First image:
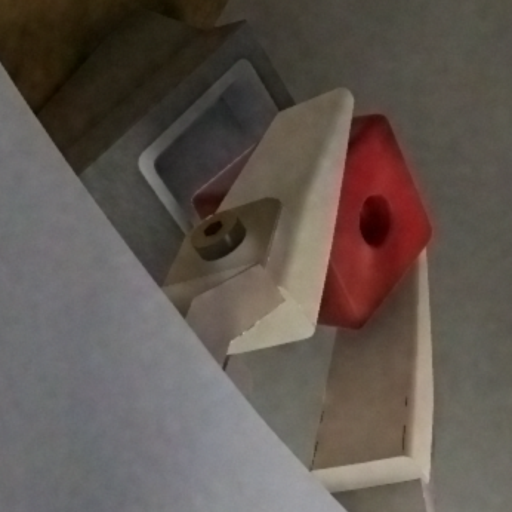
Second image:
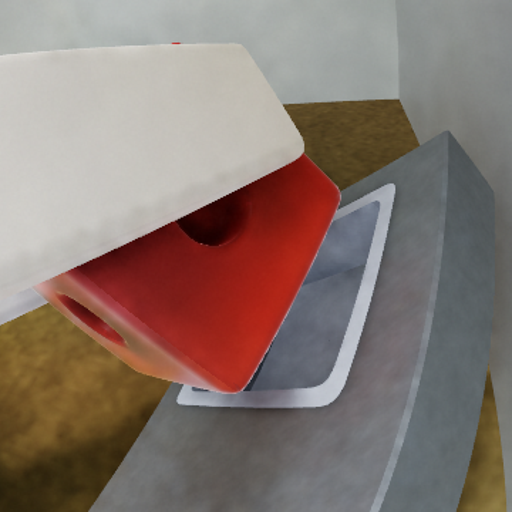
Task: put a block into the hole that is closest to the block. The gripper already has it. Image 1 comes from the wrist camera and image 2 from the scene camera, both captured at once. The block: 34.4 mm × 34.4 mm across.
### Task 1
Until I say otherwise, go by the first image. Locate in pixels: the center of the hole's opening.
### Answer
(238, 174)
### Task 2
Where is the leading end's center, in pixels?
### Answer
(263, 217)
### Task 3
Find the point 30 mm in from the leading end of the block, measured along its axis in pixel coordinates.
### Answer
(360, 220)
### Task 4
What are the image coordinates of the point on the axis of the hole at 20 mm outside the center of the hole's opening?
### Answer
(293, 172)
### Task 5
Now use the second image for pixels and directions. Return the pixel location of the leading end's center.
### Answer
(239, 298)
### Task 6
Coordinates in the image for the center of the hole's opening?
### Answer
(284, 303)
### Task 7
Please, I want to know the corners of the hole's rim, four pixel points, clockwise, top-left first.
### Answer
(259, 255), (382, 196), (327, 386), (187, 391)
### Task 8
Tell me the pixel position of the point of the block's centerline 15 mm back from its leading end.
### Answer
(169, 239)
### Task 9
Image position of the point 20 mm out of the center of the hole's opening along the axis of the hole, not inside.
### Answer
(209, 238)
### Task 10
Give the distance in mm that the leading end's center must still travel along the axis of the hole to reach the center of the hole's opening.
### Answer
12.5 mm
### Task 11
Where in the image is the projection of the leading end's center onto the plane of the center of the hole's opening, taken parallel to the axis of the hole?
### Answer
(289, 339)
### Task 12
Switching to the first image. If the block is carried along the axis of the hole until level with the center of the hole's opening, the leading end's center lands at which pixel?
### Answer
(229, 216)
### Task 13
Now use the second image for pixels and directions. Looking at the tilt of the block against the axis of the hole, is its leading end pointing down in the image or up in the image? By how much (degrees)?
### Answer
0°
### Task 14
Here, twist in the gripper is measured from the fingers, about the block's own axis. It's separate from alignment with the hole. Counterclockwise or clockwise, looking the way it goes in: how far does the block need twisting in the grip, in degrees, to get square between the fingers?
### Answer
counterclockwise, 8 degrees
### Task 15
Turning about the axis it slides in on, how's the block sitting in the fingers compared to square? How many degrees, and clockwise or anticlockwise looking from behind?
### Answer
8 degrees clockwise
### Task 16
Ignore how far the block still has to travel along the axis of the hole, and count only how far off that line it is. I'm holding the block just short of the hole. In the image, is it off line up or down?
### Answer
down
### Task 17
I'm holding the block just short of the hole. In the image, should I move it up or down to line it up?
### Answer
up
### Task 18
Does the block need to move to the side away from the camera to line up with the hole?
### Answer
Yes
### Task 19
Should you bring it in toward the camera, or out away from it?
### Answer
Out away from it
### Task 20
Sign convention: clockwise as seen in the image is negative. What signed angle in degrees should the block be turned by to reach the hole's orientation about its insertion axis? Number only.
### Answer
8
